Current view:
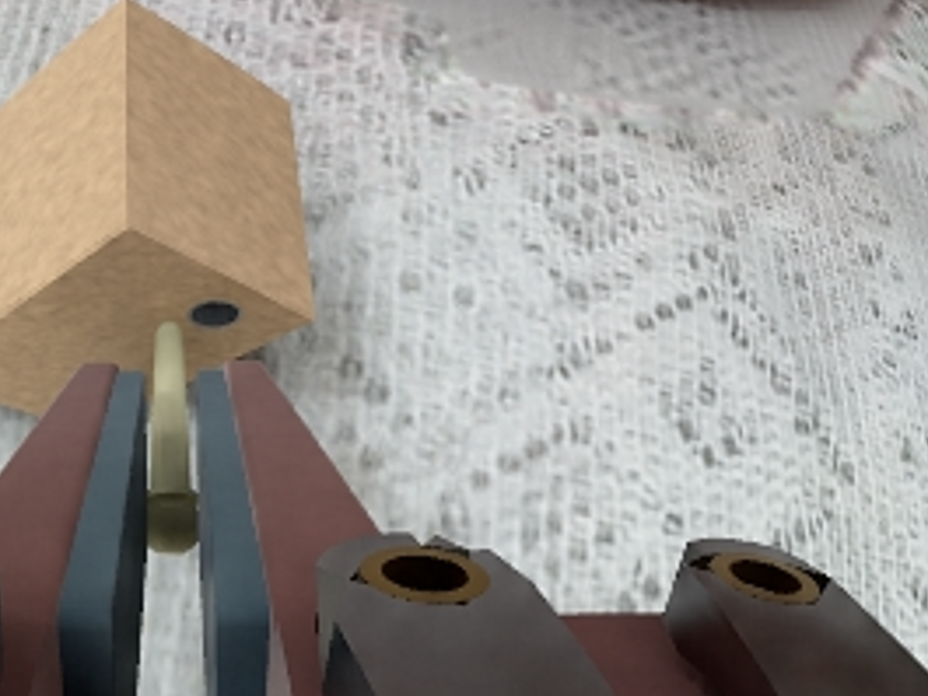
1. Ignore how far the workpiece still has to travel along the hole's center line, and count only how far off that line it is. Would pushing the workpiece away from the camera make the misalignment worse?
Yes
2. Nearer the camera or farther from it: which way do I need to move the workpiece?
Nearer the camera.
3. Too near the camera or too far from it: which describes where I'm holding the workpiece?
Too far from it.
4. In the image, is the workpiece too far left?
Yes
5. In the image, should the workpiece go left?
No
